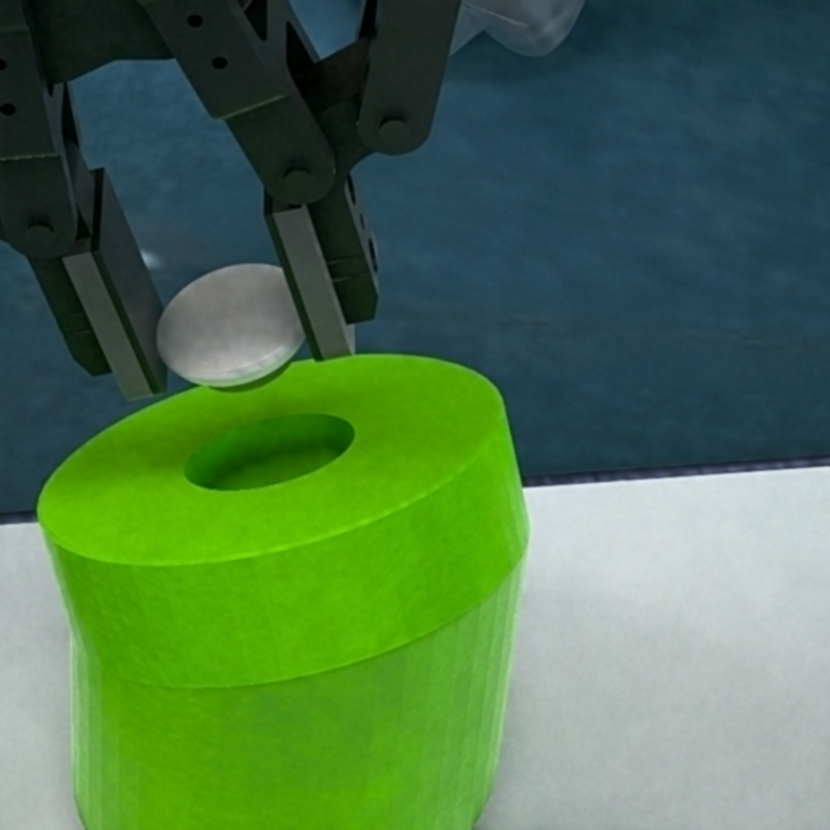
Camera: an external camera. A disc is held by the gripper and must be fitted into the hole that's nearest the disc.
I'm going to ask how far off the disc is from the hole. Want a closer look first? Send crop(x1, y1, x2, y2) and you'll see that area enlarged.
crop(90, 230, 470, 610)
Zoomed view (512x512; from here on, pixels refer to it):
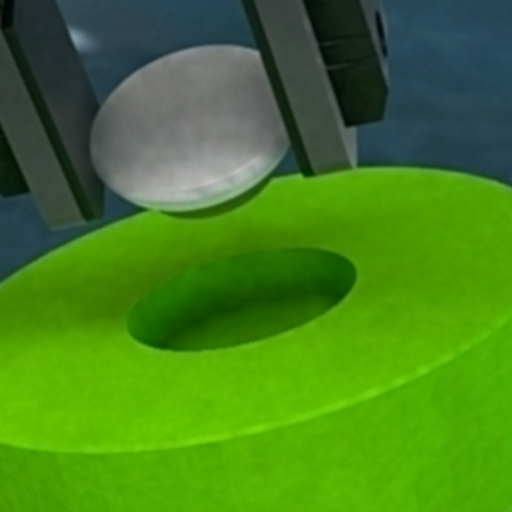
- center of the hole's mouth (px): [241, 298]
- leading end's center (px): [210, 166]
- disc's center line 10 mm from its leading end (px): [189, 113]
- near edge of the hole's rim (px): [252, 342]
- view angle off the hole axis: 68°
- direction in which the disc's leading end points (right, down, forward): [0.24, 0.68, 0.69]
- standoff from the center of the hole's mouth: 19 mm
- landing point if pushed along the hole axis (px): [244, 299]
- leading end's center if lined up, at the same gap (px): [208, 166]

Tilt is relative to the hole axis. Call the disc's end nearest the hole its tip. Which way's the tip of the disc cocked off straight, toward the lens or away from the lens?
Away

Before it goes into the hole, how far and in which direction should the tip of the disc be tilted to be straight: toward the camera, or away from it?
22° toward the camera

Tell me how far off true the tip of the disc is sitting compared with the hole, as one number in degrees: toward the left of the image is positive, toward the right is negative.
-5°

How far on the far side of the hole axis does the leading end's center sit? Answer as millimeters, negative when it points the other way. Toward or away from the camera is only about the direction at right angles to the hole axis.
-1
